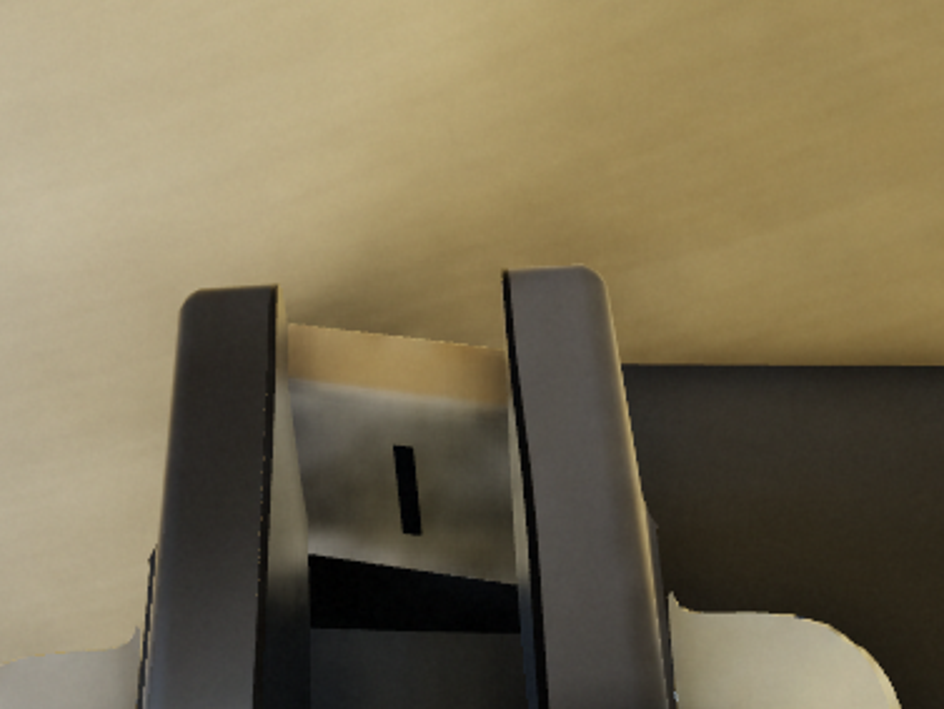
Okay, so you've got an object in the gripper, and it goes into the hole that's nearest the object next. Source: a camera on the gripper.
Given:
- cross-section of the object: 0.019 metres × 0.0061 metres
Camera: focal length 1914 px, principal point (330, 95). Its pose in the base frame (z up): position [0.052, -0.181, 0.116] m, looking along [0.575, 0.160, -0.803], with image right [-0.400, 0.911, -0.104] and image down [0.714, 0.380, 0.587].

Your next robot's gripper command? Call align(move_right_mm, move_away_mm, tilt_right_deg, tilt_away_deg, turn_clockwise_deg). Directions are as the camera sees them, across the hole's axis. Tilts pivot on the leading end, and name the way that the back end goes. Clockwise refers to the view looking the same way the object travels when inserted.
align(-0.2, -2.5, 0, 4, -8)

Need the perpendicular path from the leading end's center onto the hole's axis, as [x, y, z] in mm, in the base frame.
[-0.1, 0.1, 2.5]

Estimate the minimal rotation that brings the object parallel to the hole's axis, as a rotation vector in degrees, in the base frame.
[2, -3, 1]

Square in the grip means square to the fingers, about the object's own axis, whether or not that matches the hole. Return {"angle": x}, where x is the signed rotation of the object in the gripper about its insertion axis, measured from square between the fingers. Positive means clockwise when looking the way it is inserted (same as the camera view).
{"angle": 13.8}

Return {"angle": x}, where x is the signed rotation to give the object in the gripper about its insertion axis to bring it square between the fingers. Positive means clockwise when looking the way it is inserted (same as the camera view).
{"angle": -13.8}

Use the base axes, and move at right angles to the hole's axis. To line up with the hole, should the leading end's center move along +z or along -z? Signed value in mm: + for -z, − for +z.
-2.5

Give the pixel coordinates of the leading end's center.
(425, 541)

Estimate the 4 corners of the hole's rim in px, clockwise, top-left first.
(291, 540), (572, 545), (571, 635), (277, 628)

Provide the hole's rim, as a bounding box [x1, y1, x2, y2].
[277, 540, 572, 635]

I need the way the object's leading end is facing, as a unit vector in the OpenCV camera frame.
[0.09, 0.77, 0.63]

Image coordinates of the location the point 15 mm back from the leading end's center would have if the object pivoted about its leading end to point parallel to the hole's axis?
(410, 394)

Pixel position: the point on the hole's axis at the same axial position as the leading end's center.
(424, 567)

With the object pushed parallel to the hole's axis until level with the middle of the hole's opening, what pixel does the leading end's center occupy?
(426, 560)
